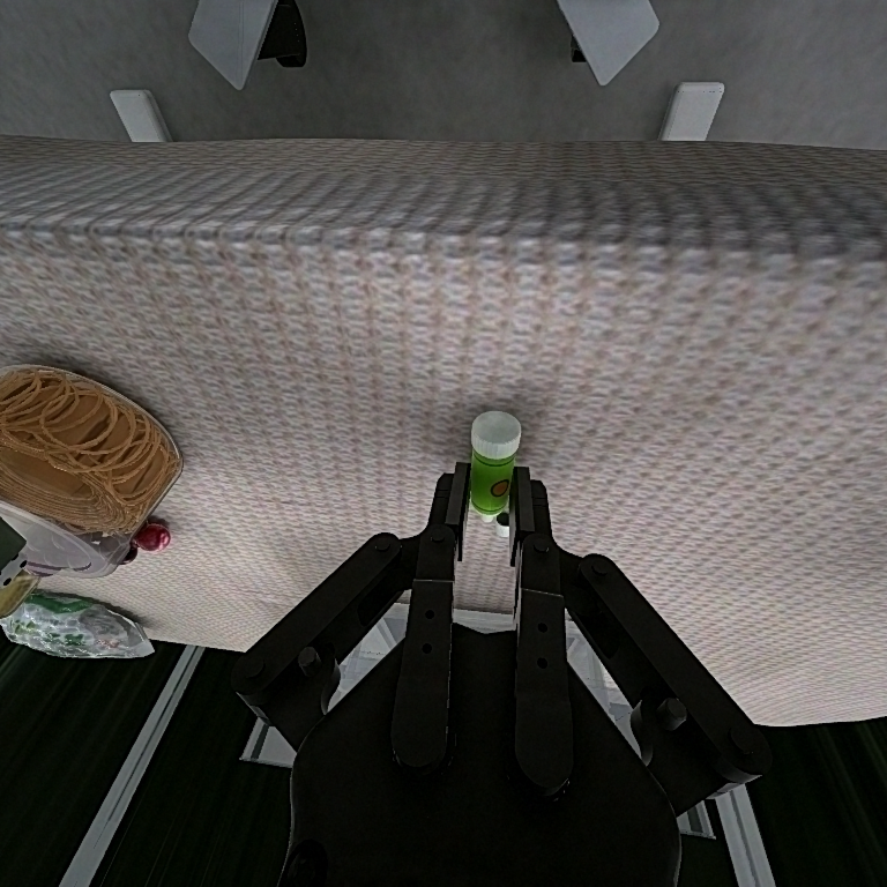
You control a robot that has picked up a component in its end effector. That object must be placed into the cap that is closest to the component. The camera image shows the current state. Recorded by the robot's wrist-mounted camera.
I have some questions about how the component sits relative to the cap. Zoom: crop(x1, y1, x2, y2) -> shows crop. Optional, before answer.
crop(420, 450, 540, 570)
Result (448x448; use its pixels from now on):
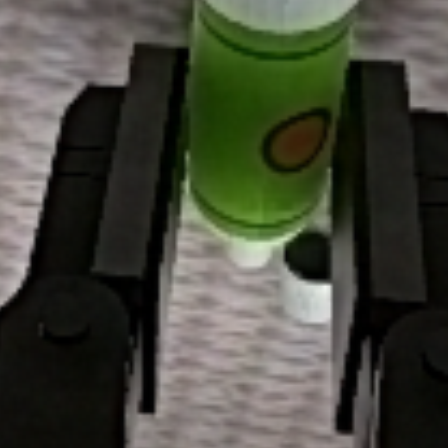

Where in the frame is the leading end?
[248, 248]

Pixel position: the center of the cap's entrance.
[316, 256]

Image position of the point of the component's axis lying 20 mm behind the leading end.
[257, 161]

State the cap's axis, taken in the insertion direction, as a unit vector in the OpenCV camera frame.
[0.04, 0.68, 0.74]

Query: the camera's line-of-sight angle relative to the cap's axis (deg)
32

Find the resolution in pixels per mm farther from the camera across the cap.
6.1

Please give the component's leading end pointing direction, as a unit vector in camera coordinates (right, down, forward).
[0.03, 0.68, 0.73]

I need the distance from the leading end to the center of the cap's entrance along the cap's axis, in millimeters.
7.8

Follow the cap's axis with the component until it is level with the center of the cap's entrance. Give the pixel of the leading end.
[245, 278]

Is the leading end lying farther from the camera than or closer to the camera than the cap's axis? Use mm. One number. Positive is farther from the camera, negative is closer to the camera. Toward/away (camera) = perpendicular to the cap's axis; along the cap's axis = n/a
-5.1

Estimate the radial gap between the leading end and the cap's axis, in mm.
10.7
